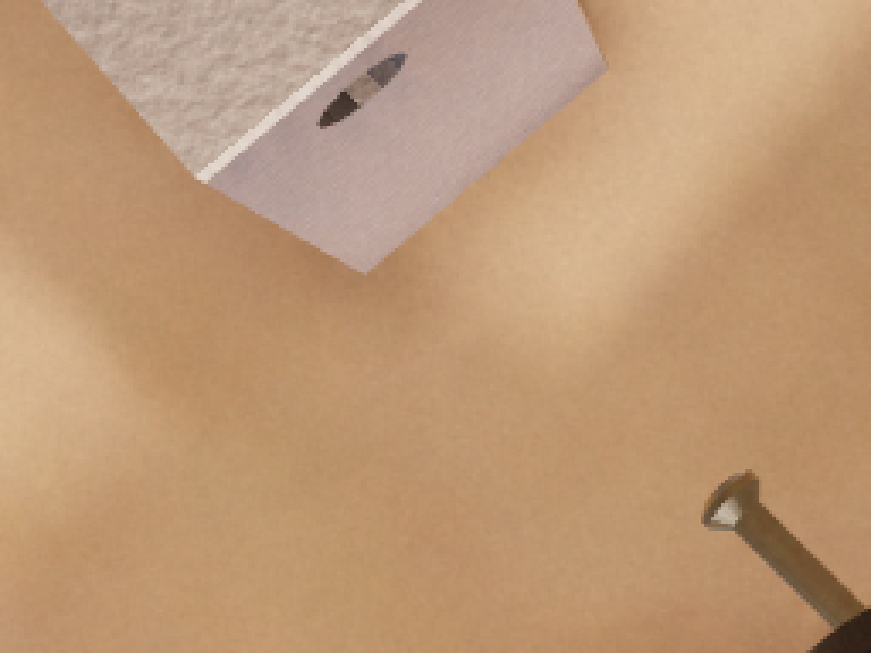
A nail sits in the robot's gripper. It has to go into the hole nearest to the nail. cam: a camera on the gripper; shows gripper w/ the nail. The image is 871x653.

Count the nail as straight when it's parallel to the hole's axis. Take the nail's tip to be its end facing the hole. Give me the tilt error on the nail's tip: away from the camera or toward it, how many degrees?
Away from the camera, 10°
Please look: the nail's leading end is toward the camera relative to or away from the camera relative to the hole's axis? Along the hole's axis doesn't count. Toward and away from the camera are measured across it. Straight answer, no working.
away
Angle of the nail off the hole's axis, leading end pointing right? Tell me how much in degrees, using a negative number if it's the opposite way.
-4
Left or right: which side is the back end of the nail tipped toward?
Right
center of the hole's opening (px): (362, 90)
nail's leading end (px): (721, 491)
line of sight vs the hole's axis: 78°
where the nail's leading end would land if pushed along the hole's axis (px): (375, 89)
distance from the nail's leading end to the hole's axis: 2.3 mm
